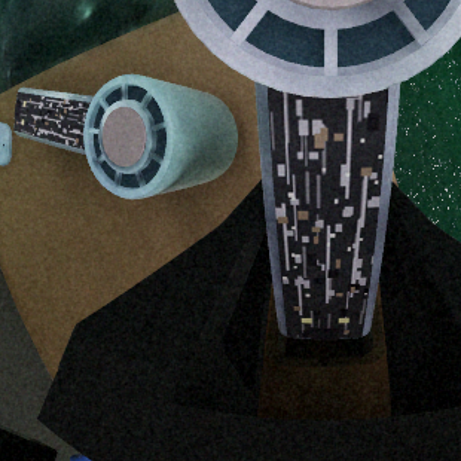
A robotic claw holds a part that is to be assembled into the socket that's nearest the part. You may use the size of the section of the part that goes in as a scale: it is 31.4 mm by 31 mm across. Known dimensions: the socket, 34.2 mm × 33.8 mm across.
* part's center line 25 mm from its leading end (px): (325, 259)
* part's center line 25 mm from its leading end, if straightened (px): (324, 255)
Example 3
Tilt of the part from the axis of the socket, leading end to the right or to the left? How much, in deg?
0°
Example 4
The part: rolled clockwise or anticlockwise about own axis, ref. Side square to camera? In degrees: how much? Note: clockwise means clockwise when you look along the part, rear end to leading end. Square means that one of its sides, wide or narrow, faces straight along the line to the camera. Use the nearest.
1° anticlockwise
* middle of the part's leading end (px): (324, 305)
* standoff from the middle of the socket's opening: 11 mm
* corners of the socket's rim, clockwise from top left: (282, 292), (365, 291), (375, 355), (275, 357)
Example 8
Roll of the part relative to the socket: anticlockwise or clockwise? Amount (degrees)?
1° clockwise
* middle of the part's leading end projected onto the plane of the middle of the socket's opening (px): (324, 323)
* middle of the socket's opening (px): (325, 323)
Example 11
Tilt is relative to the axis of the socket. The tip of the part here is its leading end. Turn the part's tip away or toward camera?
toward
